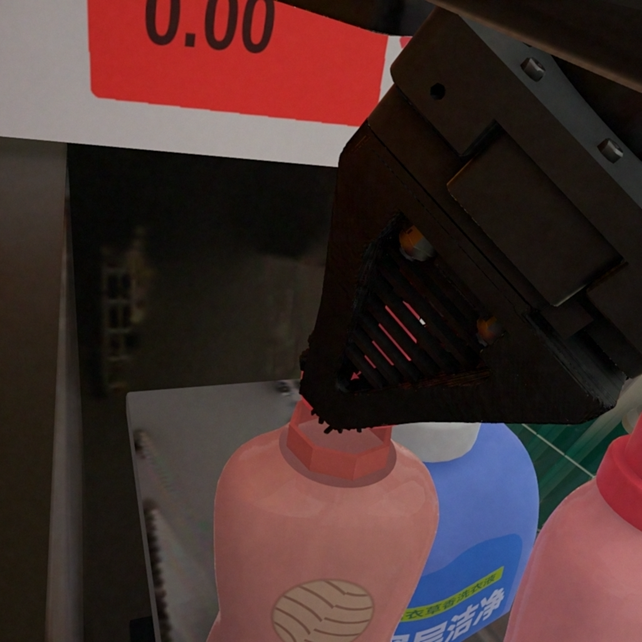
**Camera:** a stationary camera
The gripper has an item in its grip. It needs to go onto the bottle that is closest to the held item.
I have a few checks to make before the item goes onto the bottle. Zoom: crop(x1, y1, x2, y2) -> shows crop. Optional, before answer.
crop(230, 330, 450, 550)
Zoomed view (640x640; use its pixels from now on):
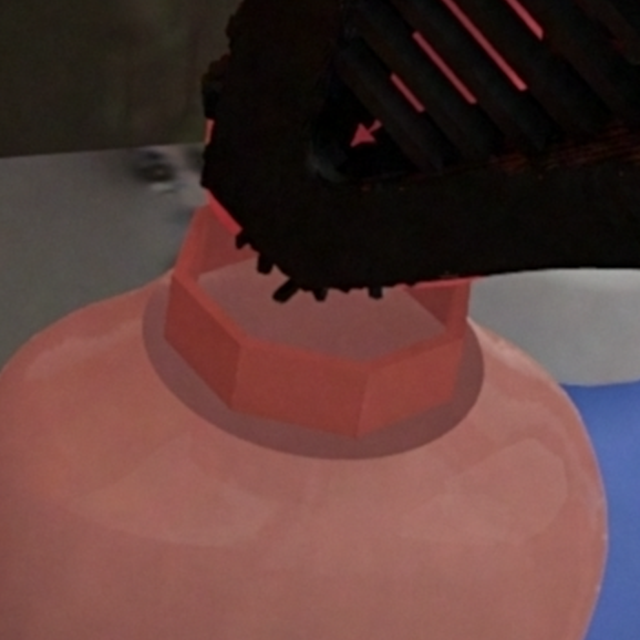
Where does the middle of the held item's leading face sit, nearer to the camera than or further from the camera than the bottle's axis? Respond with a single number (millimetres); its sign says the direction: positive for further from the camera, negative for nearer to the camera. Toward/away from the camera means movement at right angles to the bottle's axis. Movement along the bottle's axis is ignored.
+9.7
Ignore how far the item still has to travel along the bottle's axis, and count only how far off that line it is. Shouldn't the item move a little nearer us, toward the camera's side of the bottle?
Yes
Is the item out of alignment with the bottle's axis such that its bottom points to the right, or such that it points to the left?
Right
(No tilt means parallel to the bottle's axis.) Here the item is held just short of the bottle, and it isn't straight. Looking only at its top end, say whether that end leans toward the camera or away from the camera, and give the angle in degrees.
Away from the camera, 1.7°
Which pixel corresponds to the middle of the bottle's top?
(325,269)
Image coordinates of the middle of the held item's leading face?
(382,184)
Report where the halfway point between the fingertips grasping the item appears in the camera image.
(348,151)
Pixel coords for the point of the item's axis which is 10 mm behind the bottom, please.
(390,98)
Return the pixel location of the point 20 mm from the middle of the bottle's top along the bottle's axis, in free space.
(357,95)
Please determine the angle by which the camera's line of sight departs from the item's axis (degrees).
59.1°
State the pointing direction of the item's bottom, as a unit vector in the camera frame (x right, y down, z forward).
[-0.05, 0.91, 0.41]
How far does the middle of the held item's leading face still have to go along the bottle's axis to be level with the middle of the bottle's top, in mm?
4.8 mm
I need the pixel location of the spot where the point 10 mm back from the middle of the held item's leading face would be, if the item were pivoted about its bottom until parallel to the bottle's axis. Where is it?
(399,100)
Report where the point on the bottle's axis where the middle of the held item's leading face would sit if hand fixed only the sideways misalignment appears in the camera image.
(332,229)
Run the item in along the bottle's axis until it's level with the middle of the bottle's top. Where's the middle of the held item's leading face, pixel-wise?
(375,223)
